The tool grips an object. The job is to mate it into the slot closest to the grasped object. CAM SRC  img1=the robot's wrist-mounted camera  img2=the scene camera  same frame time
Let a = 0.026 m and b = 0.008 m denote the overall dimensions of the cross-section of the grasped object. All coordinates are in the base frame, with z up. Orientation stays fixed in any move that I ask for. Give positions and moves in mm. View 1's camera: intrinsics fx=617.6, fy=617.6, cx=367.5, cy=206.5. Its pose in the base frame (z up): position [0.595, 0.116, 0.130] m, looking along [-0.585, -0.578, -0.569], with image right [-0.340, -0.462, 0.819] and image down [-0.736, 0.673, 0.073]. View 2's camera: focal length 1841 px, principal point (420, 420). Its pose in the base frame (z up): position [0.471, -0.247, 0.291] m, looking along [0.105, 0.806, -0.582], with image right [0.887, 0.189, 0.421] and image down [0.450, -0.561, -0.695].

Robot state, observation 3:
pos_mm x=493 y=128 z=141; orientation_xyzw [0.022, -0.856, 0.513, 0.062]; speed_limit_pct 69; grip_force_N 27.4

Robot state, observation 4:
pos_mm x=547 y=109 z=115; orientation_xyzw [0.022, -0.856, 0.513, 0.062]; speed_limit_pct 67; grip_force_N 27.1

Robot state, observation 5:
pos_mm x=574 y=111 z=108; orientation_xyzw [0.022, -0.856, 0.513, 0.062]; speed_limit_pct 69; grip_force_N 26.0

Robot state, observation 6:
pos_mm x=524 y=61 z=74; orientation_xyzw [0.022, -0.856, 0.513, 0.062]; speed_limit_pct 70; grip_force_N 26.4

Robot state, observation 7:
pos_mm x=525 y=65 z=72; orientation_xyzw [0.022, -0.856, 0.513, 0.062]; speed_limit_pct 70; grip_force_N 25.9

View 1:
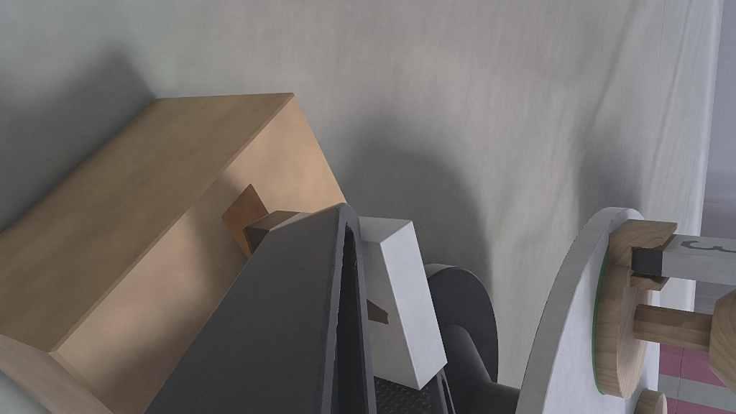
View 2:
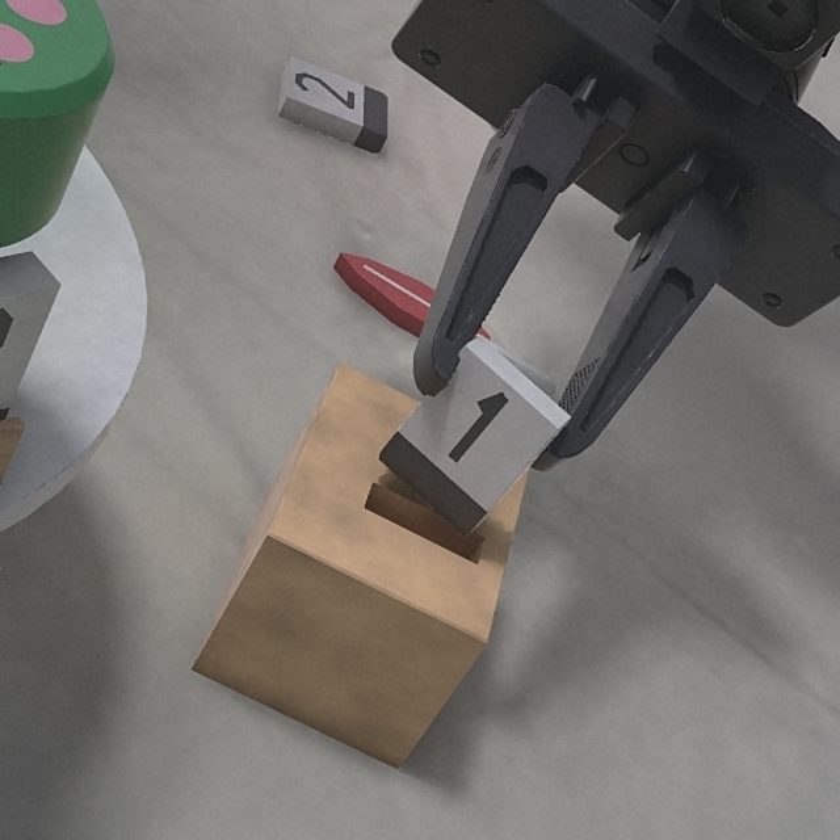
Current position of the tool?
x=525 y=65 z=72
